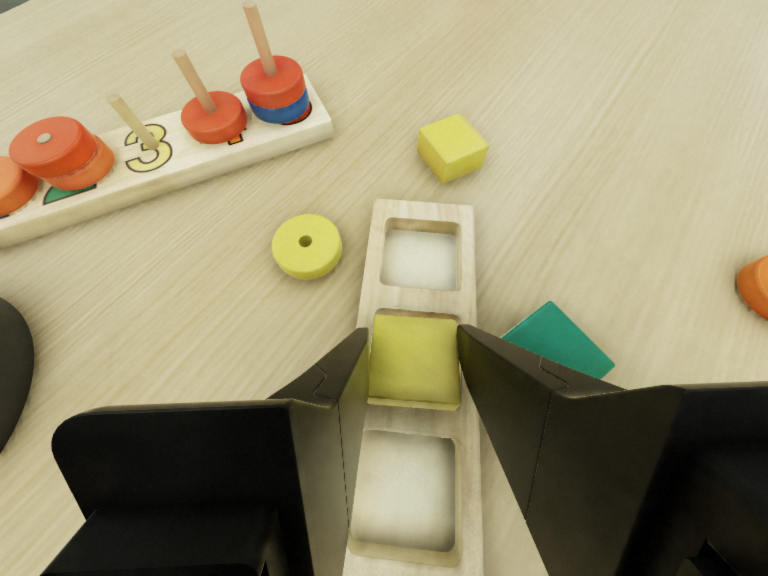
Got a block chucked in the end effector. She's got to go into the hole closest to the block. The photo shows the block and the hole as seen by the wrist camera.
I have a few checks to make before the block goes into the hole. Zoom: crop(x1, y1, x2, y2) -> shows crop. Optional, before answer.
crop(290, 260, 520, 490)
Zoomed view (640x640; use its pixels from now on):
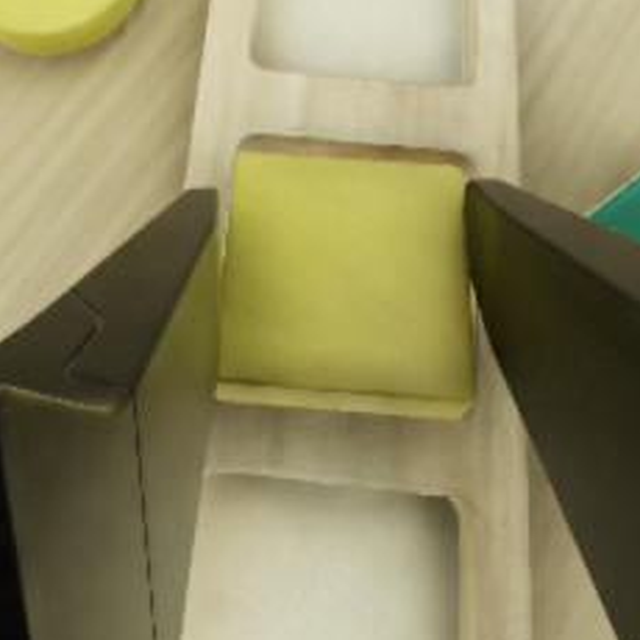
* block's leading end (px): [339, 292]
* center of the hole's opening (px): [348, 261]
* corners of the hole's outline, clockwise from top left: [235, 130], [477, 152], [477, 412], [204, 382]
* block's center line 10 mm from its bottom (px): [345, 265]
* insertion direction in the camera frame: [0.02, 0.39, 0.92]
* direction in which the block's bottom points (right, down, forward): [-0.01, 0.56, 0.83]

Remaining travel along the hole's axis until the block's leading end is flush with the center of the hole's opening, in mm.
Unclear when looking along the axis: probably 0 to 14 mm. A look from the side would settle it.
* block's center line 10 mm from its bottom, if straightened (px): [344, 280]
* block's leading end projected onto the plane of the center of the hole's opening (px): [334, 304]

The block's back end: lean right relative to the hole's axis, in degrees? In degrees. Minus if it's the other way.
1

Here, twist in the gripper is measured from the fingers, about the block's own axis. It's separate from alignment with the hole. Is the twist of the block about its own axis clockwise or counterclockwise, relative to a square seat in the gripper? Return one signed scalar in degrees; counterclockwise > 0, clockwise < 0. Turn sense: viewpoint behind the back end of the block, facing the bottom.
-6

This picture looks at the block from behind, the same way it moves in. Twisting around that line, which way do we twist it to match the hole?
Clockwise.

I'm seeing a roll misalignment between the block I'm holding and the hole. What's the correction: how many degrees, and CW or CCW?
2° CW

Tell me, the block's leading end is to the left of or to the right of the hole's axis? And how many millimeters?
left, 2.4 mm

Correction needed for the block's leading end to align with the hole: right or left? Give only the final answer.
right

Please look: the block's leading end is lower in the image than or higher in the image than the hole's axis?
lower

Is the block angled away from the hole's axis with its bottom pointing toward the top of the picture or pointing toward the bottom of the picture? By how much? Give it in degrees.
down, 11 degrees

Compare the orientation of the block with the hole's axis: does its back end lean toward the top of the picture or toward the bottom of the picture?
up
